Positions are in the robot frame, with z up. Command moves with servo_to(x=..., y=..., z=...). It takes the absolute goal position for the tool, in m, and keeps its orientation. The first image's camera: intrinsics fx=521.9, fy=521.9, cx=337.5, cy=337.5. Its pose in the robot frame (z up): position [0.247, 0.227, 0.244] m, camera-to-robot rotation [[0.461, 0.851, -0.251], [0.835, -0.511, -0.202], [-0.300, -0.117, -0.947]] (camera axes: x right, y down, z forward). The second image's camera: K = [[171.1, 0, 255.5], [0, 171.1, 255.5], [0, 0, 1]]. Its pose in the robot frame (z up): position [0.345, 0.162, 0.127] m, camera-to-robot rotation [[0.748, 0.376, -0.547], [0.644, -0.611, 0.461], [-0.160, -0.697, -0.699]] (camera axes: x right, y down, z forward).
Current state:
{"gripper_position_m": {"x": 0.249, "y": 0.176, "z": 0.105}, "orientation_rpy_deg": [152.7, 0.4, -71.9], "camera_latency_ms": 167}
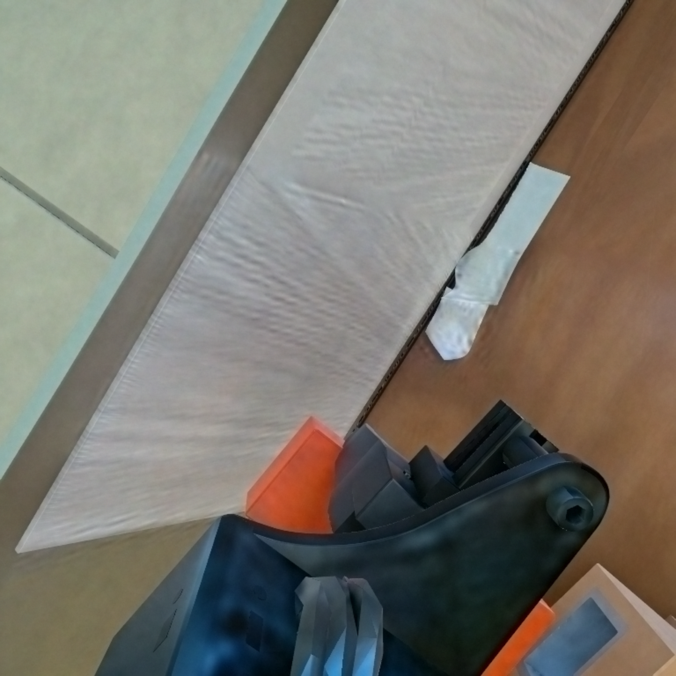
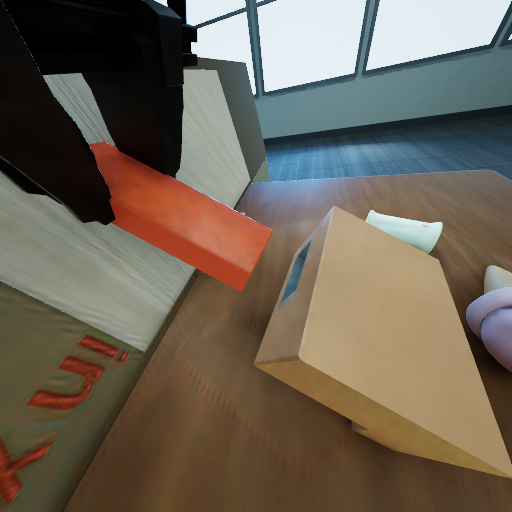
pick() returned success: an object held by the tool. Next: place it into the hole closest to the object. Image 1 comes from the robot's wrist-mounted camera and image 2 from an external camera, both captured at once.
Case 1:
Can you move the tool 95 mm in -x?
servo_to(x=0.154, y=0.176, z=0.105)
